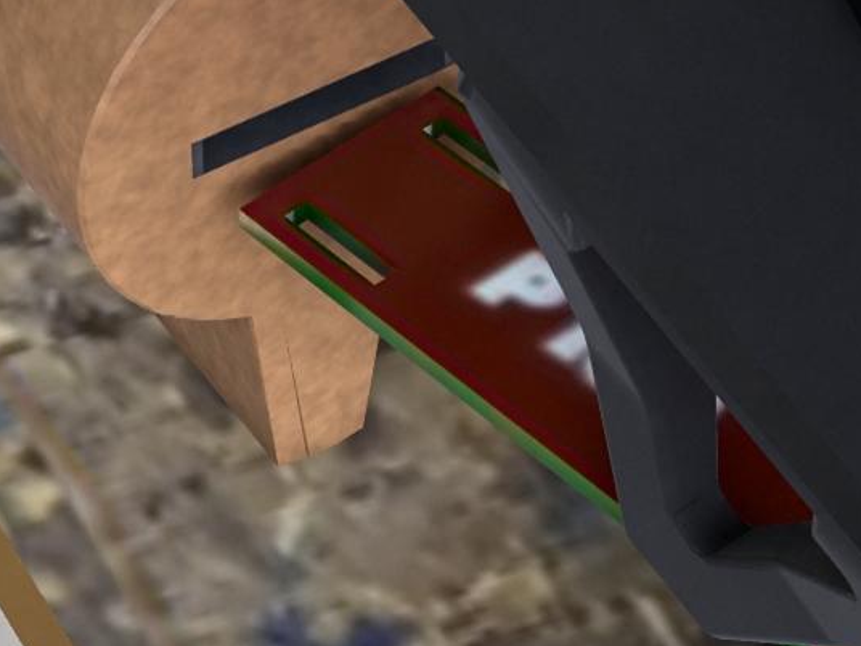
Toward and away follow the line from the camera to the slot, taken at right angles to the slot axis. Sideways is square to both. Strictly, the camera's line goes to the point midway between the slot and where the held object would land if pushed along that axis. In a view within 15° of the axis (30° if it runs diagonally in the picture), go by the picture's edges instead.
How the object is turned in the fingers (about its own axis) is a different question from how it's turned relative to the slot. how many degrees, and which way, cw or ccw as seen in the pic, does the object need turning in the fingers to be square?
1.8° ccw

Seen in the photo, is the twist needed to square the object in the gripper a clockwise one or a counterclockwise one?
It's a counterclockwise twist.

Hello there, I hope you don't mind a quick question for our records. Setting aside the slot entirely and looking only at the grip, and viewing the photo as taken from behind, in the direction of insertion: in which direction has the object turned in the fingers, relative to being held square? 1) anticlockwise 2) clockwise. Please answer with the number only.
2

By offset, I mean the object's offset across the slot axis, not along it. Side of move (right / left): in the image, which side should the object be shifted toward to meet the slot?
Right

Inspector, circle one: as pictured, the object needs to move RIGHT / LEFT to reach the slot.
Right

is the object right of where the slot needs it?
no

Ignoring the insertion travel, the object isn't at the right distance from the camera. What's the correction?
Bring it closer to the camera.

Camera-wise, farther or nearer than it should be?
Farther

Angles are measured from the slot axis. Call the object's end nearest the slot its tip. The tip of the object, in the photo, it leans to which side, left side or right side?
left

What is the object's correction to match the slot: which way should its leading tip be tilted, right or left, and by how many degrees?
Right, 9.3 degrees
